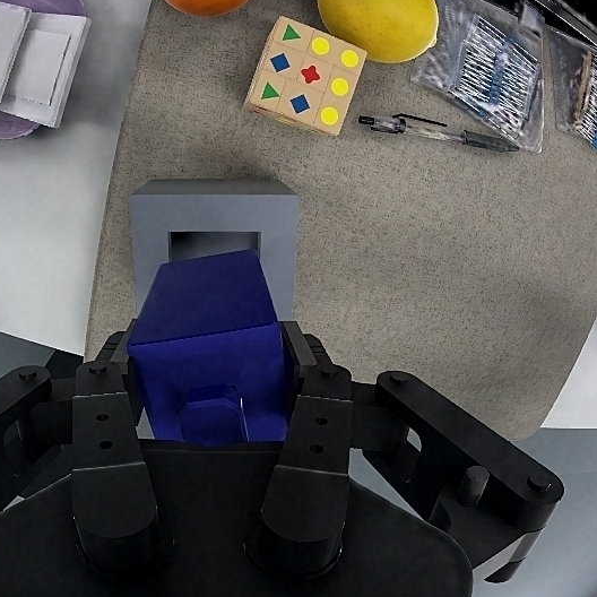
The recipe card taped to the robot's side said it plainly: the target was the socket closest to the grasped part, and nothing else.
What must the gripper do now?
Roll the grasped part 10 deg clockwise, as seen from its back end. Then guide it straight in.
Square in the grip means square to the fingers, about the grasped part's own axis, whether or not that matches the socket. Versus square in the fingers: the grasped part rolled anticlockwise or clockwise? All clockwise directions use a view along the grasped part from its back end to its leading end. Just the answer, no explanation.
Anticlockwise
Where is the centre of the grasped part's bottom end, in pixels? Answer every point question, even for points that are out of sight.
[215, 300]
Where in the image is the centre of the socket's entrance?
[214, 275]
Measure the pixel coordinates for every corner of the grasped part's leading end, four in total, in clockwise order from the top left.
[159, 263], [256, 247], [269, 334], [179, 348]
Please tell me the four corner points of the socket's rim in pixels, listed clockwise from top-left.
[167, 231], [261, 231], [258, 316], [170, 317]
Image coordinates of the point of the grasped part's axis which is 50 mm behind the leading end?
[215, 354]
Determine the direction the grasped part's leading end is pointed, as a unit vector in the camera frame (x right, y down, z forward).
[0.00, -0.29, 0.96]
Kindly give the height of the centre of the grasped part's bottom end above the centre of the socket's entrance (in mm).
34.6 mm
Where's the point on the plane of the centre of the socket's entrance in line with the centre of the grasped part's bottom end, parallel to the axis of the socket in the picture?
[215, 276]
